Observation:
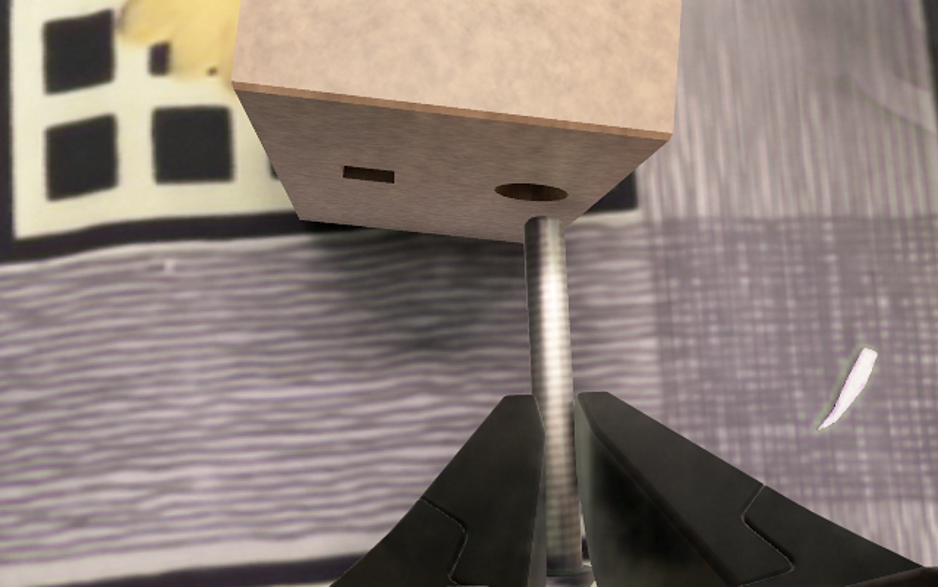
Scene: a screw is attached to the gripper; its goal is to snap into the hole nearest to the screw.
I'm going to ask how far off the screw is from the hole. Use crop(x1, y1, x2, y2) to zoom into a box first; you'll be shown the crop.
crop(290, 90, 680, 480)
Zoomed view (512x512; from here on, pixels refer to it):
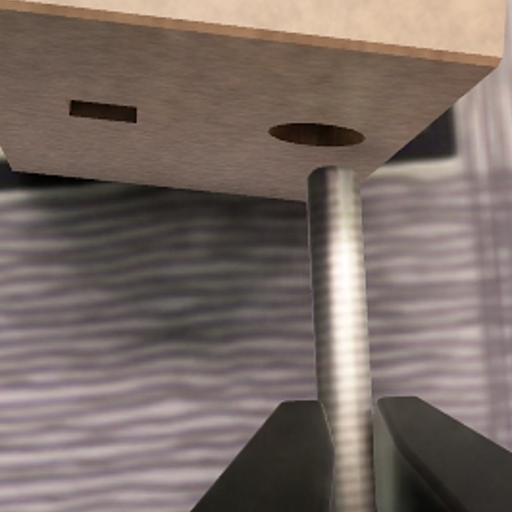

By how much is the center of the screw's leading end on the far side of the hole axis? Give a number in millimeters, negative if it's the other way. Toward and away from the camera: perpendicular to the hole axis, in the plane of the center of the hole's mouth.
5.0

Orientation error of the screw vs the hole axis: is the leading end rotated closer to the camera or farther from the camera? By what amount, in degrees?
1° farther

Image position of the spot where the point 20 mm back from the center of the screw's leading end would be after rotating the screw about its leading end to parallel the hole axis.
[316, 363]

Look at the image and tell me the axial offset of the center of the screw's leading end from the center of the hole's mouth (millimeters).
2.4

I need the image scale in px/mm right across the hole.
10.1

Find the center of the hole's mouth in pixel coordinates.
[316, 135]

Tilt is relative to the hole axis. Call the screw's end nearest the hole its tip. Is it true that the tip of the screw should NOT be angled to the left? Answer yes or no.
yes

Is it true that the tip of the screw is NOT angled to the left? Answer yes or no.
no

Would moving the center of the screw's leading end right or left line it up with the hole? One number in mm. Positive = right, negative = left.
-1.9

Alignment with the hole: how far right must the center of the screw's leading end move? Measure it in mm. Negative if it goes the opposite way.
-1.9

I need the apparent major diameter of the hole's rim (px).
99

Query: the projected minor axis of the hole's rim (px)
23

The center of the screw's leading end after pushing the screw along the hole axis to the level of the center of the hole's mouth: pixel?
[333, 147]

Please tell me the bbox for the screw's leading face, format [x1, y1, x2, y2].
[305, 163, 358, 176]

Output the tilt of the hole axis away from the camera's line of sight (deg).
77

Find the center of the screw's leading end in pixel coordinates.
[332, 170]

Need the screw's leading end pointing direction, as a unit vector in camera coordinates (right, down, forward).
[-0.04, -0.99, 0.14]

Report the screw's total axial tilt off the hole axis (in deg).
8
